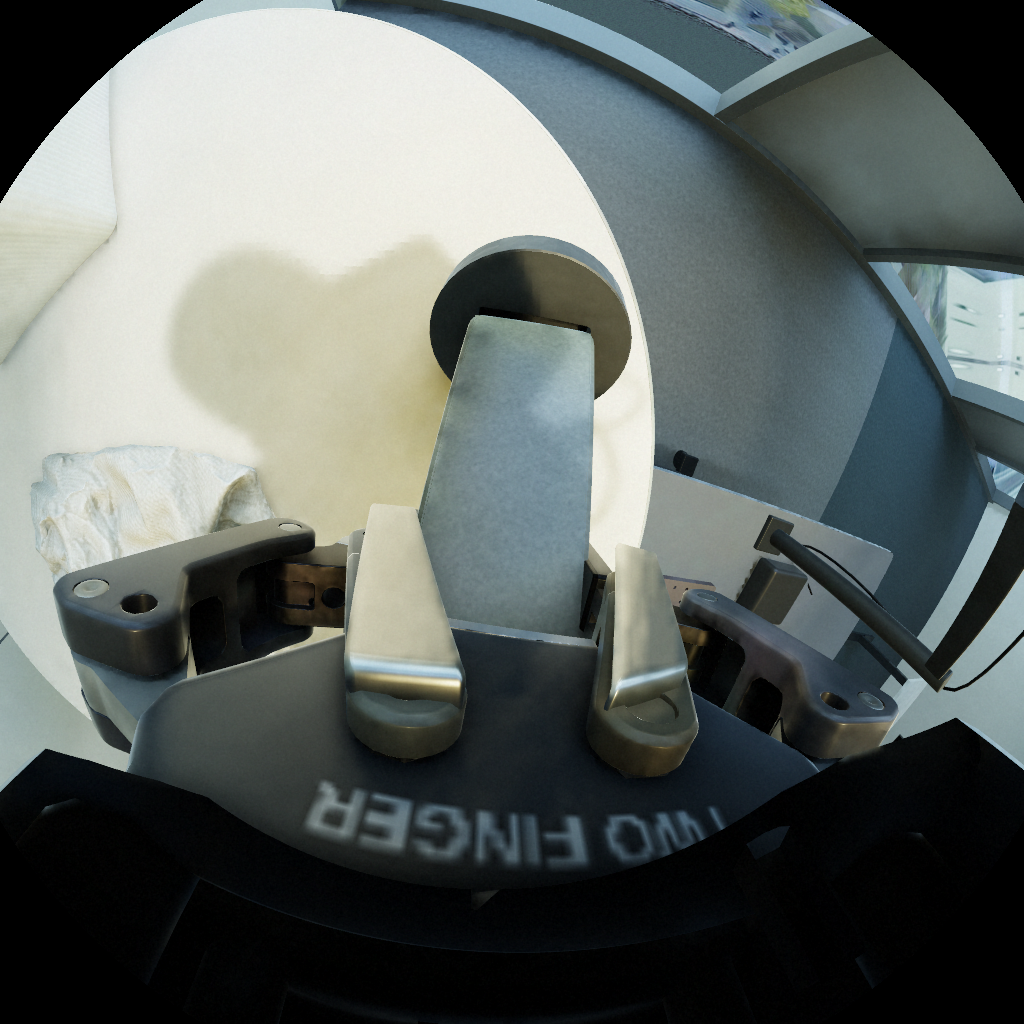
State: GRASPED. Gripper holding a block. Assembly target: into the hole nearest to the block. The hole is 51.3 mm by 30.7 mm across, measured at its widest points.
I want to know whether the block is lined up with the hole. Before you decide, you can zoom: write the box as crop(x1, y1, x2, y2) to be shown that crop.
crop(280, 40, 890, 650)
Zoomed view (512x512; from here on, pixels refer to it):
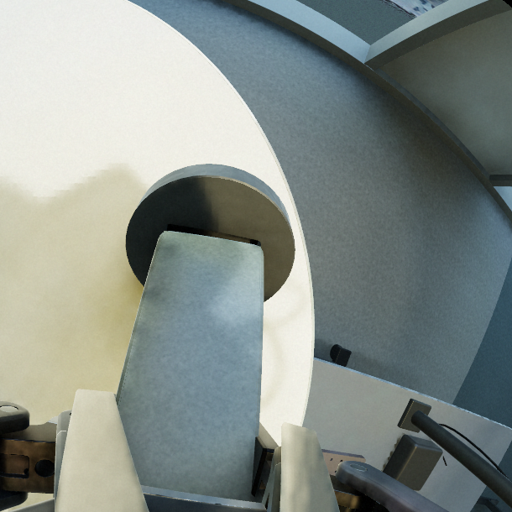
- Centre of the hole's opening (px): (209, 254)
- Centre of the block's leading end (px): (209, 256)
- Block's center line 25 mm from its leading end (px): (204, 292)
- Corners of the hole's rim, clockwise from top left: (165, 223), (262, 241), (248, 284), (160, 269)
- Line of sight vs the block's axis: 42°
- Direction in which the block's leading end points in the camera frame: [0.12, -0.90, 0.42]
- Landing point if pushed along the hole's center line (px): (211, 243)
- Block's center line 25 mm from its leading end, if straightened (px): (205, 287)

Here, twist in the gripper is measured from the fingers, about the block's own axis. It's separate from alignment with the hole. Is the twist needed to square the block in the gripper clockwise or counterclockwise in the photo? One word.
clockwise

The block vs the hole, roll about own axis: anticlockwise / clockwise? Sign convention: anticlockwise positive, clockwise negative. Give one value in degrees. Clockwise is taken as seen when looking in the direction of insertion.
1

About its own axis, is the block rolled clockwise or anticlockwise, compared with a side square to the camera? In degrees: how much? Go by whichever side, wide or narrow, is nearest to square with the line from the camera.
2° clockwise

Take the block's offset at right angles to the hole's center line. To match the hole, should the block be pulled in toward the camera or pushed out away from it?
Pushed out

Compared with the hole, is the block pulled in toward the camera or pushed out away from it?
Pulled in

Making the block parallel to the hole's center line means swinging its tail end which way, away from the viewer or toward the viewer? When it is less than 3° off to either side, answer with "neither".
Toward

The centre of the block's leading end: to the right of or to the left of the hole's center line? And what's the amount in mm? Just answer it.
0 mm
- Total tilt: 8°
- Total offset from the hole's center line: 8 mm
